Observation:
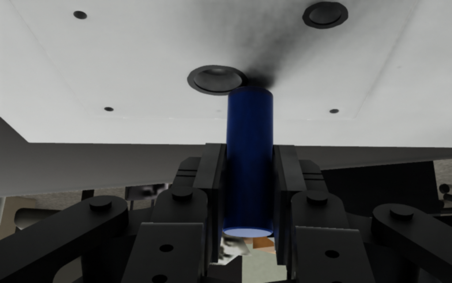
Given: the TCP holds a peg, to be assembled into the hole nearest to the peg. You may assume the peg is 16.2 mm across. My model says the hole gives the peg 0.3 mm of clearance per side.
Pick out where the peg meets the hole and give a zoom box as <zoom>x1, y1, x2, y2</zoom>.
<zoom>90, 3, 370, 283</zoom>
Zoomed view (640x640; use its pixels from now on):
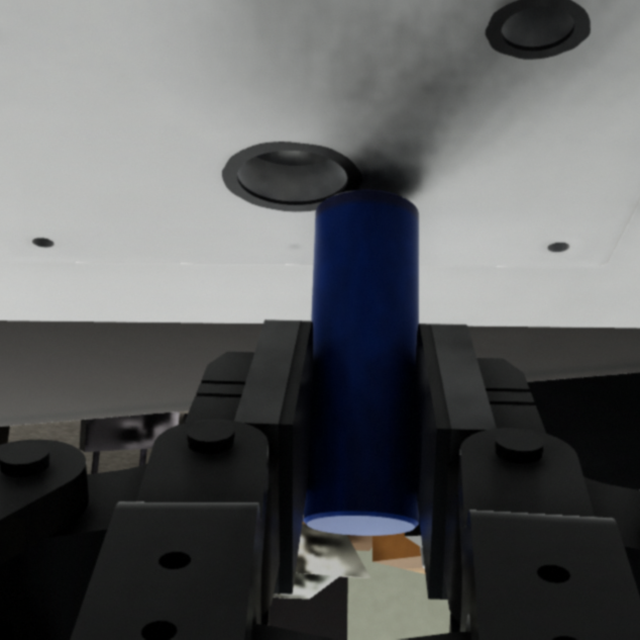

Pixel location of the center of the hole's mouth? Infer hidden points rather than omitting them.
(292, 179)

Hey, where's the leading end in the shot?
(367, 212)

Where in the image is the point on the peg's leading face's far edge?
(365, 234)

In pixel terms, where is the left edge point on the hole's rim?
(236, 177)

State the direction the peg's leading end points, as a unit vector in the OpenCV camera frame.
[0.04, -0.93, 0.36]

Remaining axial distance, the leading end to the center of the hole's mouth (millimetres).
3.8 mm

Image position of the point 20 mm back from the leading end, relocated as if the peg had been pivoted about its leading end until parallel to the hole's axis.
(366, 331)

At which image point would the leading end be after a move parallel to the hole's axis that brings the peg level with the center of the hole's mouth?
(367, 190)

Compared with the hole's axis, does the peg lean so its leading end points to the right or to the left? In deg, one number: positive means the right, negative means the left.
1

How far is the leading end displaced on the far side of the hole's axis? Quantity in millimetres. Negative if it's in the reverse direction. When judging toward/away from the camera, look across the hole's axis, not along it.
3.3

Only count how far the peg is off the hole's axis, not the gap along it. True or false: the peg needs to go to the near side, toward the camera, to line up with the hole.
True

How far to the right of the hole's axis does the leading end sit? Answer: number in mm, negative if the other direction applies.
11.7

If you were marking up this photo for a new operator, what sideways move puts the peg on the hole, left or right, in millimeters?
Left, 11.7 mm

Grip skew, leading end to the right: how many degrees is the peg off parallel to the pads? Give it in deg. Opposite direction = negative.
0

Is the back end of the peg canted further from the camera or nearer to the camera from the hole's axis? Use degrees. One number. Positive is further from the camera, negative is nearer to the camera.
1
